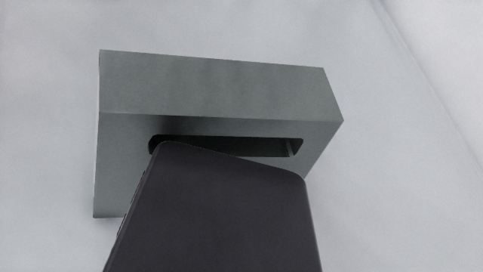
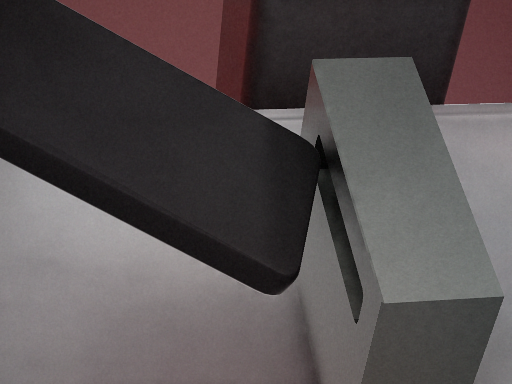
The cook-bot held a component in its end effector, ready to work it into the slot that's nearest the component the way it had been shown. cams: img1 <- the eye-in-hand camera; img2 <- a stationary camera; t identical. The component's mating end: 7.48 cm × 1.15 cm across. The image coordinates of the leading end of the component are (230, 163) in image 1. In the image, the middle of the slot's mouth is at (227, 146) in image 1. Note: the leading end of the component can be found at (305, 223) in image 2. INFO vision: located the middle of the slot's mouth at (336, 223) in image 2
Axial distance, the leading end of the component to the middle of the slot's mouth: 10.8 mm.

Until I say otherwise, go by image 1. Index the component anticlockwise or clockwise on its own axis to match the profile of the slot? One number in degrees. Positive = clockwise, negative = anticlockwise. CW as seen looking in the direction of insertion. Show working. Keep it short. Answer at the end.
Across its leading end, its midline runs from (166, 147) to (293, 179)
Matched to the slot, that would run from (166, 149) to (293, 177)
So it's rolled about 2° clockwise
Answer: -2
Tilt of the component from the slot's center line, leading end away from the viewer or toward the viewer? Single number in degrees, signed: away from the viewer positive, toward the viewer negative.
29
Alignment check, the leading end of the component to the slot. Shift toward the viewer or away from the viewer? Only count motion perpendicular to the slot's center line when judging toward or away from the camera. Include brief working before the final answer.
Image 1: leading end at (230, 163), slot at (227, 146)
Image 2: leading end at (305, 223), slot at (336, 223)
Let g be the gap along the axis, d the offset away from image 1's camera, and s the offset to the right in image 1
s ≈ -0.3 mm
In image 1 it looks 8.5 mm out along the axis: 0.82 g + 0.57 d = 8.5
In image 2 it looks -0.8 mm across the axis (down is positive): 0.9 d + 0.44 s = -0.8
Solving: g = 10.9 mm, d = -0.7 mm
Answer: away
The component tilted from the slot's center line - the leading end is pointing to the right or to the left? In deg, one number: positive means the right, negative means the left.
8
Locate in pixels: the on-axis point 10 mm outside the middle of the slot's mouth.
(231, 162)
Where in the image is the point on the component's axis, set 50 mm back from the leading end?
(225, 224)
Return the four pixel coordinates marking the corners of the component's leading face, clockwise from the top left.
(168, 138), (296, 170), (289, 187), (164, 156)
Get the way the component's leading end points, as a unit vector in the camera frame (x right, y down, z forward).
[0.02, -0.43, 0.90]
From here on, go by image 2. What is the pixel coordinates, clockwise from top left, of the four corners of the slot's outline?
(317, 129), (364, 294), (356, 328), (312, 163)
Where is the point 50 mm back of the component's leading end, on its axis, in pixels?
(181, 156)
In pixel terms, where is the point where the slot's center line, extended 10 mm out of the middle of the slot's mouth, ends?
(308, 225)
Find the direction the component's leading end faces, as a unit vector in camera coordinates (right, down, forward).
[0.86, 0.46, 0.22]
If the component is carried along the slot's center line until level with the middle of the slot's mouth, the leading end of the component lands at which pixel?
(336, 221)
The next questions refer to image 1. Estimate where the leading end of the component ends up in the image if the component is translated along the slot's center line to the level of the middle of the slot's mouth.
(227, 145)
